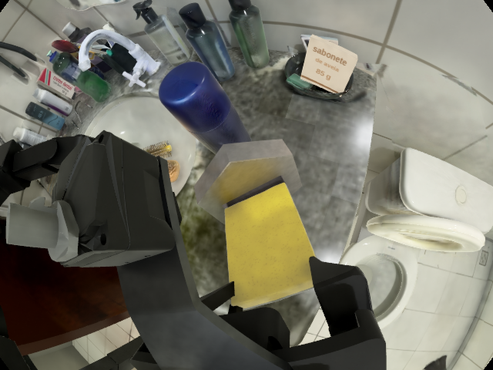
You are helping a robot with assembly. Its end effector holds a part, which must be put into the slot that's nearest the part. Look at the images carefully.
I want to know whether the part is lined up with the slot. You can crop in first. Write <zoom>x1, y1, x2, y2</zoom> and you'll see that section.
<zoom>170, 140, 360, 330</zoom>
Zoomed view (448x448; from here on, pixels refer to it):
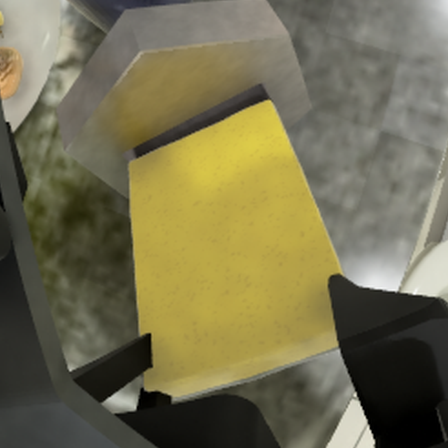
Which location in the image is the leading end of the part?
[205, 143]
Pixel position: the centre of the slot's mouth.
[198, 129]
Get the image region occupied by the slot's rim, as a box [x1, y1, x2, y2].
[120, 80, 274, 172]
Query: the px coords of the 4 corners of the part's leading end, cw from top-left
[126, 160], [269, 94], [283, 125], [147, 186]
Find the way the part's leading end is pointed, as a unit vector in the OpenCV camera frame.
[-0.12, -0.61, 0.79]
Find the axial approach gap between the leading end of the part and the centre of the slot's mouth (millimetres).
7.3 mm
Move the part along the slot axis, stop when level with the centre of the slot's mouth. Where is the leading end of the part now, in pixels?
[200, 130]
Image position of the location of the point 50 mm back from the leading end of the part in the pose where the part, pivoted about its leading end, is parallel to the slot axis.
[245, 241]
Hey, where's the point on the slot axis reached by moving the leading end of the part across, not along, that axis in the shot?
[204, 141]
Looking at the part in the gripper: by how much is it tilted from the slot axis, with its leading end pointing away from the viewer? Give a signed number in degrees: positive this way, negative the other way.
+16
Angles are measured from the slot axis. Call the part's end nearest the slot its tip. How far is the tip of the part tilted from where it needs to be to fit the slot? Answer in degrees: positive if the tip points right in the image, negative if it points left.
+6°
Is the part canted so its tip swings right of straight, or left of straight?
Right
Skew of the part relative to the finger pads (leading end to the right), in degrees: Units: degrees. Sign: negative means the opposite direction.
-3
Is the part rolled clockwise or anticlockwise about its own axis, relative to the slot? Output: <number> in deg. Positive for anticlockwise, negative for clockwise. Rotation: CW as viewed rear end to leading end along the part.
+1
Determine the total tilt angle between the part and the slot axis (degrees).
17°
